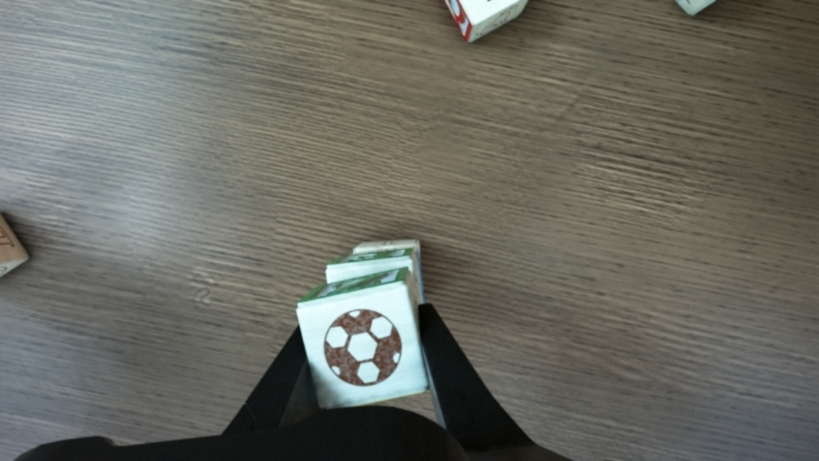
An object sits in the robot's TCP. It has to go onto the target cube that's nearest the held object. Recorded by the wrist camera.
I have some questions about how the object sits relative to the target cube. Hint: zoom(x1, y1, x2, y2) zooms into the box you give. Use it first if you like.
zoom(300, 210, 500, 410)
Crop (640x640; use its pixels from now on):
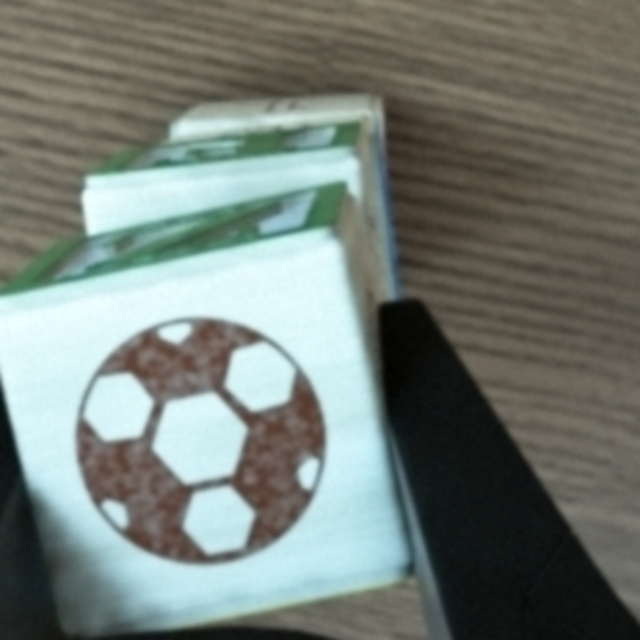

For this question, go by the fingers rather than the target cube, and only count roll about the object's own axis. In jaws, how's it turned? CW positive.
-5°

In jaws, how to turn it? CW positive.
+5°

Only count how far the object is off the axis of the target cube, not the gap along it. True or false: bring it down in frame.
False

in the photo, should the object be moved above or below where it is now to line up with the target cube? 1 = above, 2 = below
1

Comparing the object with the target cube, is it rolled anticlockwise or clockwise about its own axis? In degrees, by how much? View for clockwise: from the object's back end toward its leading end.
anticlockwise, 6 degrees

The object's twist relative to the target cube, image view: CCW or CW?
CCW

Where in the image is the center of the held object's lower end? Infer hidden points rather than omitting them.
[236, 357]

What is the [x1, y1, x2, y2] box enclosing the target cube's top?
[77, 143, 395, 457]

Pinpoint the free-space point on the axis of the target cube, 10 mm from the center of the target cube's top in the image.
[228, 320]

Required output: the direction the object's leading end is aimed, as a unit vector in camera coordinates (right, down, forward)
[0.04, -0.06, 1.00]

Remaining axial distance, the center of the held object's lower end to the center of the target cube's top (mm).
Hard to tell from nearly end-on: about 9 to 29 mm. A side view would settle it.

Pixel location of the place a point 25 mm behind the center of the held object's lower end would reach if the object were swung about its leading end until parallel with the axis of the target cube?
[212, 425]

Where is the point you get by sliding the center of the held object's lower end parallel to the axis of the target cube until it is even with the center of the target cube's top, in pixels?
[247, 327]
